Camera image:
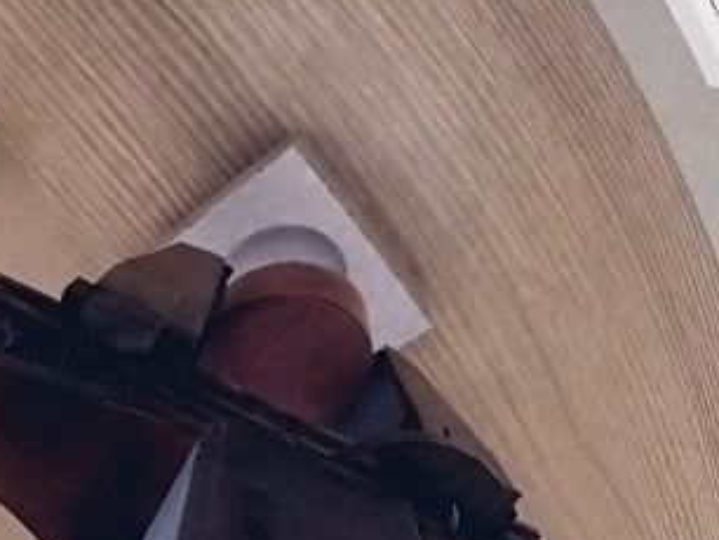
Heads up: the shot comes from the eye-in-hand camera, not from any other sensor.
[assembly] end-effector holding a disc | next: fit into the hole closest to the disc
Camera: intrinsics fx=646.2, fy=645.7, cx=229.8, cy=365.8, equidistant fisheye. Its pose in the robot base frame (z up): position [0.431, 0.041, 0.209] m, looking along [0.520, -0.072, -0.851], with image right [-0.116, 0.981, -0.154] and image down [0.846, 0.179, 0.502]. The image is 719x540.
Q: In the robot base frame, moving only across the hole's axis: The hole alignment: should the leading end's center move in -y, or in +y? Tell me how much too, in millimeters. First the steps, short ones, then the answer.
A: Move right ≈ -3.0 mm, along [0.03, 1.00, 0.00]
Move away from the camera ≈ 11.8 mm, along [1.00, -0.03, 0.00]
y: -3.0 × 1.0 + 11.8 × -0.03 = -3.4 mm
Final answer: -y, 3.4 mm

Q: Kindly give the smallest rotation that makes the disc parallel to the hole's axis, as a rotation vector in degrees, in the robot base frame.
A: [1, 0, 0]

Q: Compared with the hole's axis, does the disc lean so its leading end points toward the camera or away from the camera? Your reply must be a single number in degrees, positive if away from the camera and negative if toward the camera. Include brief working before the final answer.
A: If it were straight, the disc would be seen about 28° from end-on
It's seen about 28° from end-on
Its tail end leans 28 - 28 = 0°
Final answer: 0

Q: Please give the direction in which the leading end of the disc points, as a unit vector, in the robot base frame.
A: [0.00, -0.02, -1.00]

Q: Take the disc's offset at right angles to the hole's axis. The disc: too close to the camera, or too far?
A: Too close

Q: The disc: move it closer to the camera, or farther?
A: Farther

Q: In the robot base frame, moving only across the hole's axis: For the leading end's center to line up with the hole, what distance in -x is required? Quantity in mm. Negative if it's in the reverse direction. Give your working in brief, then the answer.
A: Move right ≈ -3.0 mm, along [0.03, 1.00, 0.00]
Move away from the camera ≈ 11.8 mm, along [1.00, -0.03, 0.00]
x: -3.0 × 0.03 + 11.8 × 1.0 = 11.7 mm
Final answer: -11.7

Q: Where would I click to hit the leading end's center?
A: (281, 336)

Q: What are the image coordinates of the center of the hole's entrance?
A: (280, 284)

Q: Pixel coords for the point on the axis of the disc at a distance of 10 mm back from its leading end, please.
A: (278, 359)

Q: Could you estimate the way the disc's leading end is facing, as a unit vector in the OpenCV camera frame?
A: [0.13, -0.51, 0.85]

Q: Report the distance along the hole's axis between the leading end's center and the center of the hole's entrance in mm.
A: 55.0 mm

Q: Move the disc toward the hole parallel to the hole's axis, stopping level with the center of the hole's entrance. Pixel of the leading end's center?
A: (296, 251)

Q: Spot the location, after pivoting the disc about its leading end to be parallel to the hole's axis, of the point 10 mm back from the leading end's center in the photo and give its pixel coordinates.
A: (277, 358)
